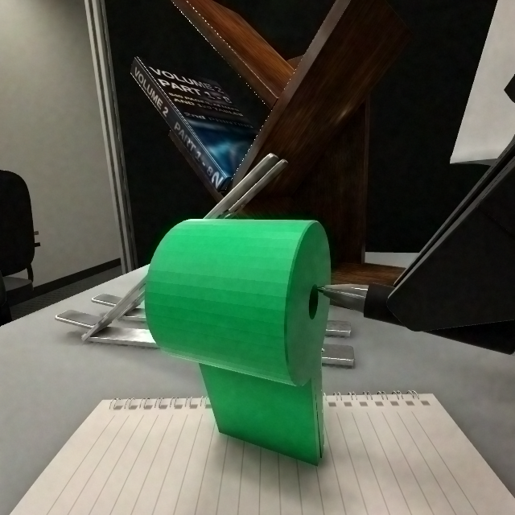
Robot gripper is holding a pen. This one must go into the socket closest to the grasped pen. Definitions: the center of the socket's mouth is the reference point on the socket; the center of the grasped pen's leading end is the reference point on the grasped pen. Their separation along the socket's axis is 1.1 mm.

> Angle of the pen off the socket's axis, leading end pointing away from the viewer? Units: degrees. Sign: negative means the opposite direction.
2.3
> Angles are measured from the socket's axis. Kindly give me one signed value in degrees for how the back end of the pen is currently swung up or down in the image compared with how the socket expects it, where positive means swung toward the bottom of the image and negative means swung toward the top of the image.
+6.4°
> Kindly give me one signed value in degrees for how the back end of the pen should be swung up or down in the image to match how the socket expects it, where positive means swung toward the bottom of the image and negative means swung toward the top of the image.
-6.4°
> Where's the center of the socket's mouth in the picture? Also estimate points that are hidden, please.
x=313, y=301
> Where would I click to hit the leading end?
x=316, y=288
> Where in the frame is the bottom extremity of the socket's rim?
x=312, y=319
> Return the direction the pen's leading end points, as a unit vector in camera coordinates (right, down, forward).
[-0.87, -0.17, 0.46]
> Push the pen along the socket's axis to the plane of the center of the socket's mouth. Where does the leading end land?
x=312, y=288
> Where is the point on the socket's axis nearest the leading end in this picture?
x=316, y=302
